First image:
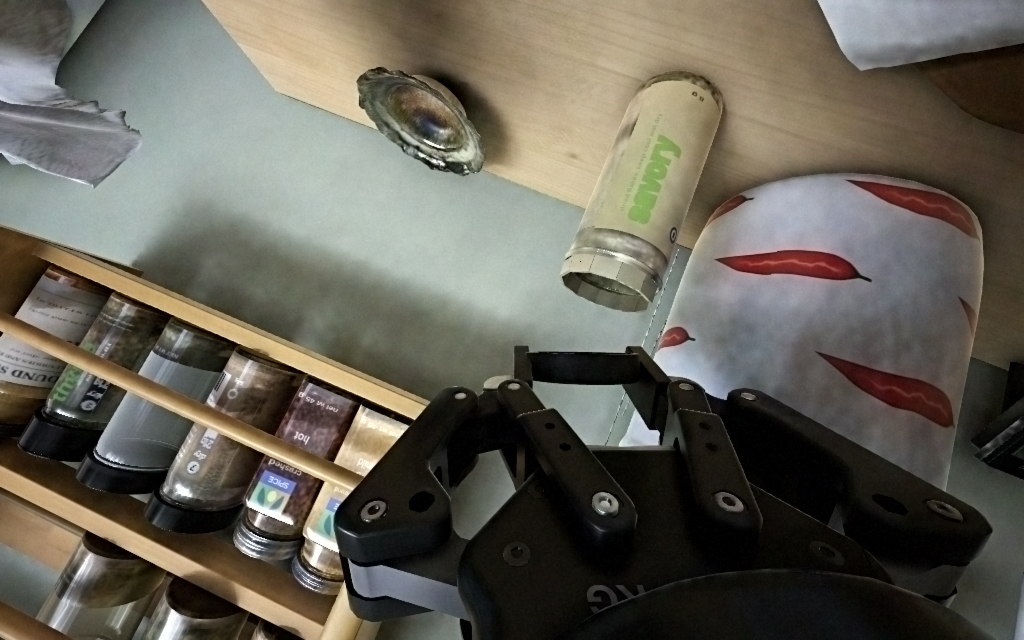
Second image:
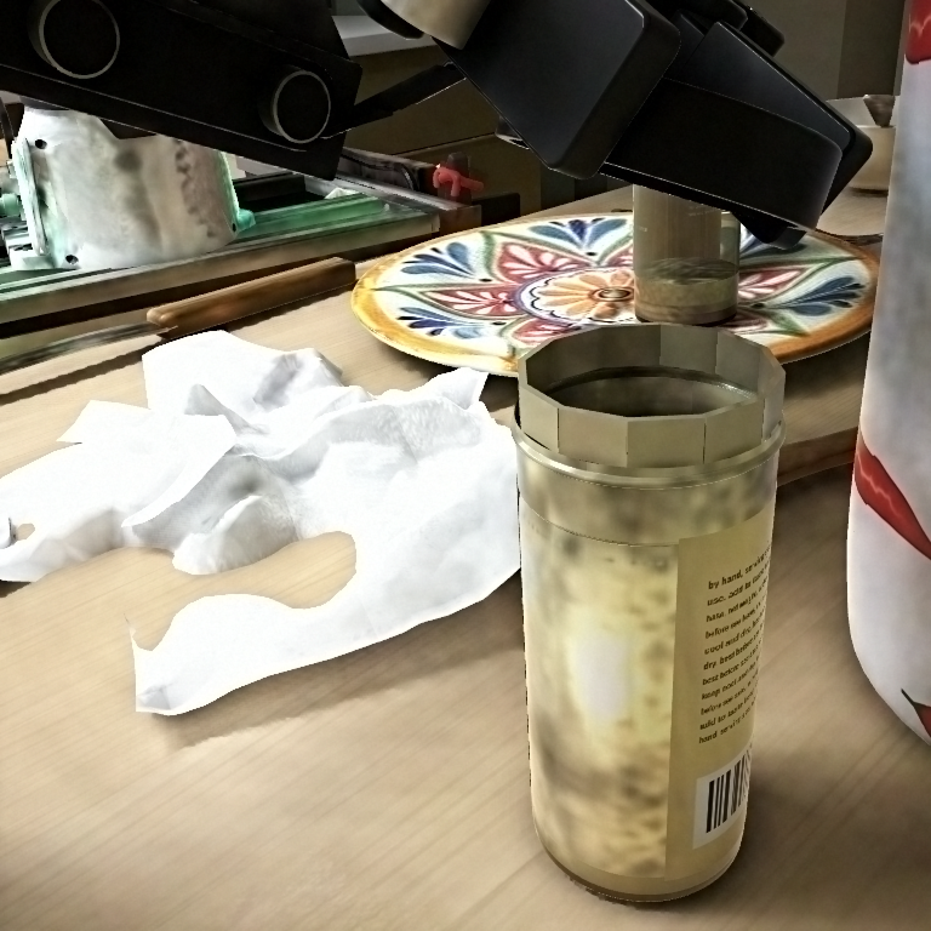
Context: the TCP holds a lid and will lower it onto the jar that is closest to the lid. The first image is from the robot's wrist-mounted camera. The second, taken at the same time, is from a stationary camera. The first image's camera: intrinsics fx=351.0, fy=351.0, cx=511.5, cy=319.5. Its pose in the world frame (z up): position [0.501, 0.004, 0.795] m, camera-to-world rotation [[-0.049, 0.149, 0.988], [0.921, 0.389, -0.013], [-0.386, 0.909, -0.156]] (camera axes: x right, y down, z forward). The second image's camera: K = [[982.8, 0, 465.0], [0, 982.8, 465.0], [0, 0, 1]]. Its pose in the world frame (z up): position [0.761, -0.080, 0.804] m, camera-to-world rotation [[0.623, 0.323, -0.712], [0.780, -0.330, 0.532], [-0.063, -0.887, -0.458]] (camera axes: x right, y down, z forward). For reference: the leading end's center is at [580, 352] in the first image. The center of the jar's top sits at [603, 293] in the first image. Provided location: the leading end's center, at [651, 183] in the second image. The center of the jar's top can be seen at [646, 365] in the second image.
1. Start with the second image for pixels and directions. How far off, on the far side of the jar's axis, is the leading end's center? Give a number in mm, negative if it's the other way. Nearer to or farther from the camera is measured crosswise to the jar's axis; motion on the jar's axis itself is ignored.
0
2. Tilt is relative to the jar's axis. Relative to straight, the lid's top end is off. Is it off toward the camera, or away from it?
away
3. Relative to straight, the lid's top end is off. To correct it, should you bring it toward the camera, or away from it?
toward
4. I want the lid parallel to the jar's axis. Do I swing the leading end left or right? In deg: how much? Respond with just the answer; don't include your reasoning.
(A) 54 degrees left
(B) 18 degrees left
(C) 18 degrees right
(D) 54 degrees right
C
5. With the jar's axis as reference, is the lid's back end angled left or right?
right
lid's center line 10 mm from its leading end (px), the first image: [580, 375]
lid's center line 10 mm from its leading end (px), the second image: [673, 117]
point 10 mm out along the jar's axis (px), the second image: [647, 308]
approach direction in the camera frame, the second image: [0.06, 0.89, 0.46]
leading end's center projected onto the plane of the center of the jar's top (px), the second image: [647, 366]
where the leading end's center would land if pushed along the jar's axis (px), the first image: [603, 293]
